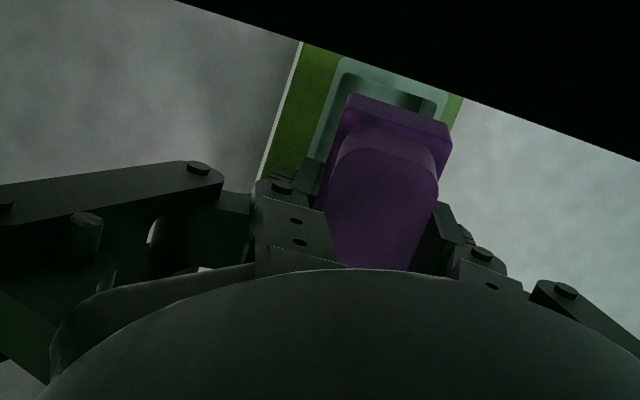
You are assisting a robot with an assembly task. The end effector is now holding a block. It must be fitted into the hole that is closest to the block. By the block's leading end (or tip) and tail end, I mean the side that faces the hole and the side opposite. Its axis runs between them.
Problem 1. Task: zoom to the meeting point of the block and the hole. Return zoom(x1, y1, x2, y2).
zoom(150, 0, 540, 390)
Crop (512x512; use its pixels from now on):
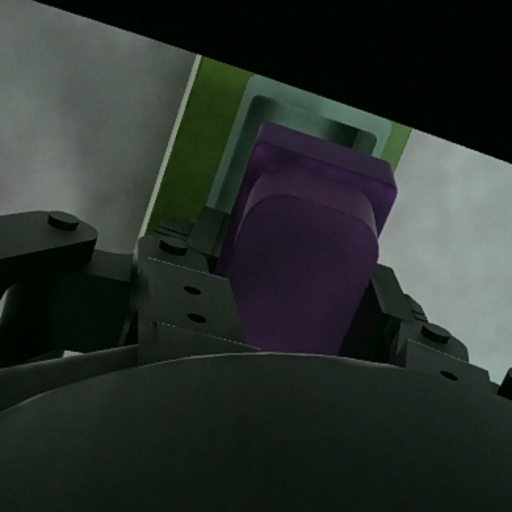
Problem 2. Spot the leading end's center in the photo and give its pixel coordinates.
(282, 262)
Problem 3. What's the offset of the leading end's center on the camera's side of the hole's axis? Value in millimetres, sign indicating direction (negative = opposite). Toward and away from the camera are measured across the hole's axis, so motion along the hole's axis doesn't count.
+0.6
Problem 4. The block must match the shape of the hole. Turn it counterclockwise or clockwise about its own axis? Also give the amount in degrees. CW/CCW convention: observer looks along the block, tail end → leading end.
1° clockwise
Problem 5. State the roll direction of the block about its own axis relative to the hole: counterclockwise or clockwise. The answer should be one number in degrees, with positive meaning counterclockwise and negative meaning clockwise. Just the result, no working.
+1
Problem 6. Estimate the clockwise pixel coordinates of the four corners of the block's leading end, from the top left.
(262, 118), (394, 163), (299, 388), (184, 349)
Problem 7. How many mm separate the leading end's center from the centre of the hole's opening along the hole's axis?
26.9 mm
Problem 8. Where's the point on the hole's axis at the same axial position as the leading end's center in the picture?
(284, 264)
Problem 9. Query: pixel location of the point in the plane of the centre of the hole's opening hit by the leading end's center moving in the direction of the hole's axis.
(271, 230)
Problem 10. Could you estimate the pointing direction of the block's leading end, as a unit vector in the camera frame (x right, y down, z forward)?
[0.11, -0.39, 0.91]
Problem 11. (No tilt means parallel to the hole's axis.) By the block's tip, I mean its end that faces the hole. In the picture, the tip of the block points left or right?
right
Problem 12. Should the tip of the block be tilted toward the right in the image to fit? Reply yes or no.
no
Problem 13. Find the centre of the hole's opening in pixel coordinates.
(273, 232)
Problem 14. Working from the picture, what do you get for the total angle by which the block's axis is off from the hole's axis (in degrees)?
10
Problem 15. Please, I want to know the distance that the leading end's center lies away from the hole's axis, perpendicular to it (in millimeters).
0.7
